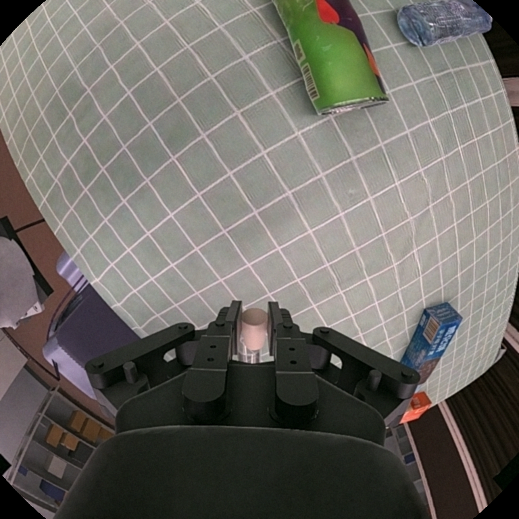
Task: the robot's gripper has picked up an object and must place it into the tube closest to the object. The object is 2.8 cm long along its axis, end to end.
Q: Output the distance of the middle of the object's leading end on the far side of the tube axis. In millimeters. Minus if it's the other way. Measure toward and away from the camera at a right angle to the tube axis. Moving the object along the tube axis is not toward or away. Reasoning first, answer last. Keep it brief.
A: Leading end at [254, 342], tube at [248, 345]
Gap along the axis ≈ 0.7 mm
Pushed straight in, it lands at [254, 343]
Its miss has a component of 1.5 px farther from the camera
Scale that way ≈ 0.97 px/mm
Offset = 1.5 / 0.97 = 1.5 mm
Answer: 1.5
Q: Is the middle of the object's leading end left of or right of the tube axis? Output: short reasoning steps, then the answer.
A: Leading end at [254, 342], tube at [248, 345]
Gap along the axis ≈ 0.7 mm
Pushed straight in, it lands at [254, 343]
Its miss has a component of 5.5 px right
Scale that way ≈ 1.32 px/mm
Offset = 5.5 / 1.32 = 4.2 mm
Answer: Right
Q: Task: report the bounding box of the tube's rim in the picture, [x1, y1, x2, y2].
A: [237, 337, 259, 353]
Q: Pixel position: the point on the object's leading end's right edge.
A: [264, 342]
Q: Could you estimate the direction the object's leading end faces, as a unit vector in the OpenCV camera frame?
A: [-0.03, 0.88, 0.47]
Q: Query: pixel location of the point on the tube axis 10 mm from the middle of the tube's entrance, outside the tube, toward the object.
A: [248, 336]
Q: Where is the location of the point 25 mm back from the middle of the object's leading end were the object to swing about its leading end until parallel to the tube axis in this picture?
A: [254, 319]
